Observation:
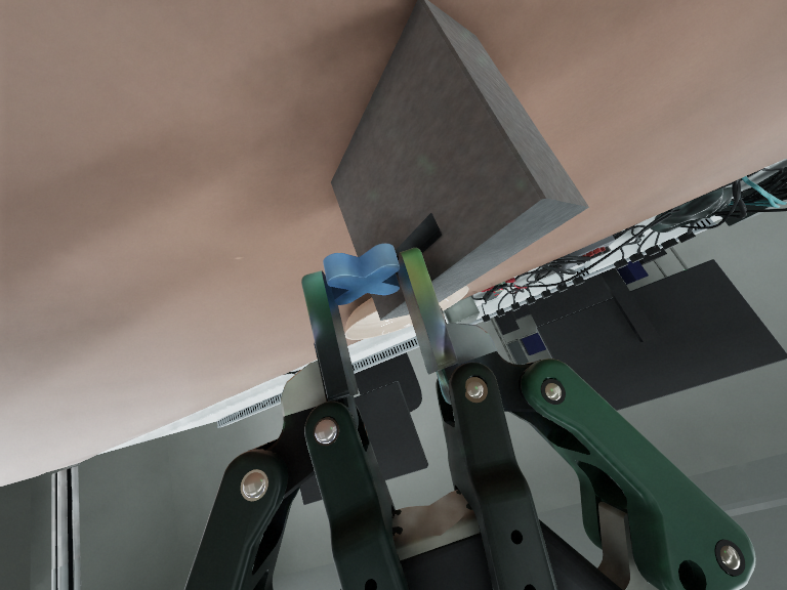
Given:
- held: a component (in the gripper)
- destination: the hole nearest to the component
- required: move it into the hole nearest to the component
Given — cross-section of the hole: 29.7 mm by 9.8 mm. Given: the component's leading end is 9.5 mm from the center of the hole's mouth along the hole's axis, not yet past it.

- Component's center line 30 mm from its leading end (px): (326, 270)
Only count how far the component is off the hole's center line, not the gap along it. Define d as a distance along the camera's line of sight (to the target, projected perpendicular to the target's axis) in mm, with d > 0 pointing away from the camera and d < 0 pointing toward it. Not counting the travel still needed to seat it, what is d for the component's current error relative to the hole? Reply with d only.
1.4
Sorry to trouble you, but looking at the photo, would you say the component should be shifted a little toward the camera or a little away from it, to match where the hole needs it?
toward
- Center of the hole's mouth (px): (412, 246)
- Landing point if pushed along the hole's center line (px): (412, 280)
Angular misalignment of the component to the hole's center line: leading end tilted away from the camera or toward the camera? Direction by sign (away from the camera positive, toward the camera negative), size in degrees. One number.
9.0
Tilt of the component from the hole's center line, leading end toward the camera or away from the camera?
Away
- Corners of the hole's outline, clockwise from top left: (431, 212), (442, 235), (397, 275), (389, 256)
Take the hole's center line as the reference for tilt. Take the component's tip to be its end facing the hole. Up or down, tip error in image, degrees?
Down 12.0°
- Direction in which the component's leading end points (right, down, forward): [0.68, 0.09, 0.73]
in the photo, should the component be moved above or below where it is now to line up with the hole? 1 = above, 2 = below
1
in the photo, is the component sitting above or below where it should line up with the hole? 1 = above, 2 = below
2
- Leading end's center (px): (393, 282)
